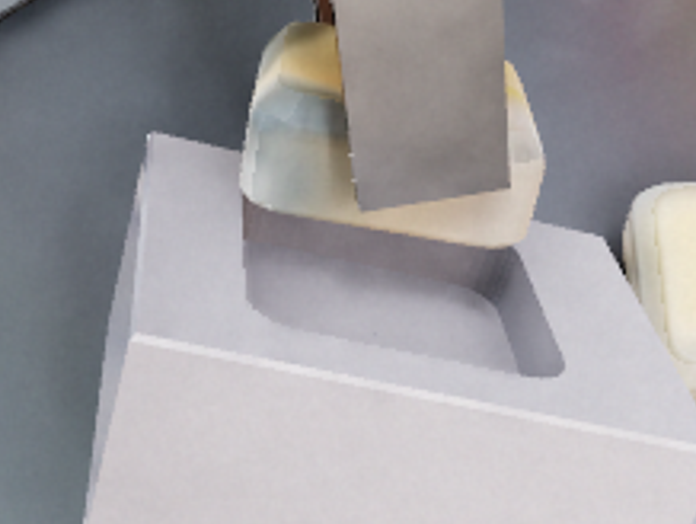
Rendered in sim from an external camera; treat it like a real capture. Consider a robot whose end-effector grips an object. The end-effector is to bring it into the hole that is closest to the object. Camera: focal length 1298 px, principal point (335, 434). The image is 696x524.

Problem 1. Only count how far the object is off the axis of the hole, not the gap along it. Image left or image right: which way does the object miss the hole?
Image left
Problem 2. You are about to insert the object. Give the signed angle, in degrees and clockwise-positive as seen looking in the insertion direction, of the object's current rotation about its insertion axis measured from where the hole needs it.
+6°
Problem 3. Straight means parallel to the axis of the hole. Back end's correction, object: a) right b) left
a
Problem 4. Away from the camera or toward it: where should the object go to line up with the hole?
Toward it
